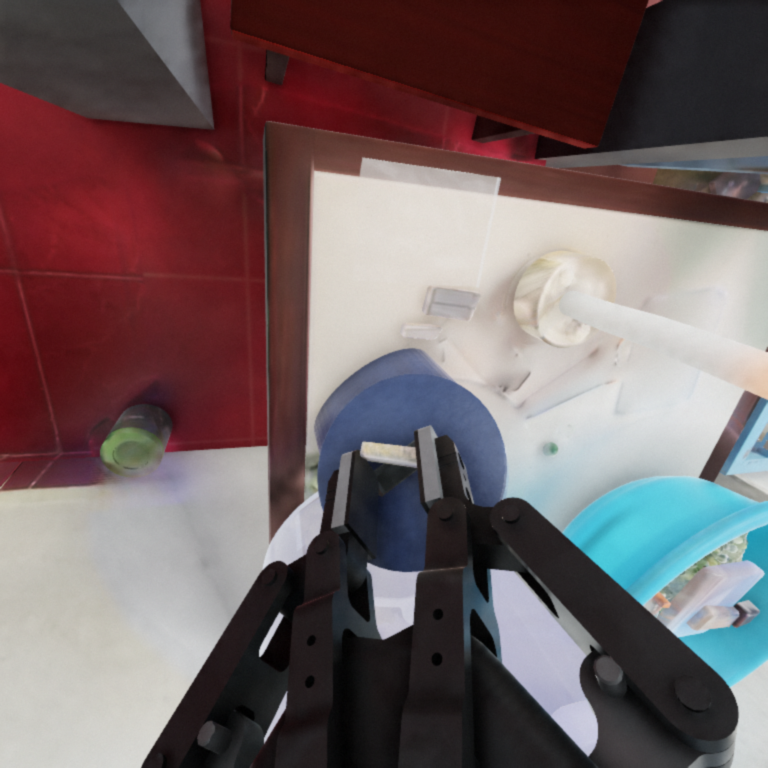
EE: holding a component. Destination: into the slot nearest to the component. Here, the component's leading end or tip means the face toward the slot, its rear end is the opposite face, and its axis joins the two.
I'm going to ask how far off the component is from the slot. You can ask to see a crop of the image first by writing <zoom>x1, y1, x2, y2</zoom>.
<zoom>330, 400, 470, 540</zoom>
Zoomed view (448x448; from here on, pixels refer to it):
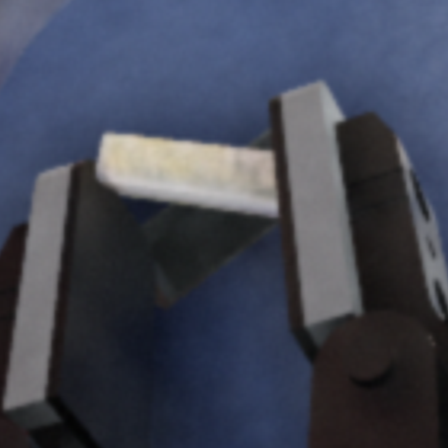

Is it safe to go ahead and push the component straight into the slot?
No. Twist the component 44° counterclockwise, as seen from its rear end. Then slide it straight in.

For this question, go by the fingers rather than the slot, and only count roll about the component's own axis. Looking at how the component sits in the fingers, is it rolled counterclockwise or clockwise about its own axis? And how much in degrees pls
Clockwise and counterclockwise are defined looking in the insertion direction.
24° clockwise

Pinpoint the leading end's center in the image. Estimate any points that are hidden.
(213, 185)

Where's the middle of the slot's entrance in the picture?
(237, 203)

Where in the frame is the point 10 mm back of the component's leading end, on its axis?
(187, 168)

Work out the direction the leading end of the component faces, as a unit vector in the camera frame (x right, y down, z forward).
[0.34, 0.38, 0.86]

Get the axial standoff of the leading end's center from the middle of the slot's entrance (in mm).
10.9

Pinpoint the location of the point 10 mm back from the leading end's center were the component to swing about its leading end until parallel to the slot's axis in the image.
(188, 168)

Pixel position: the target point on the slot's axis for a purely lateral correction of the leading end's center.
(213, 186)
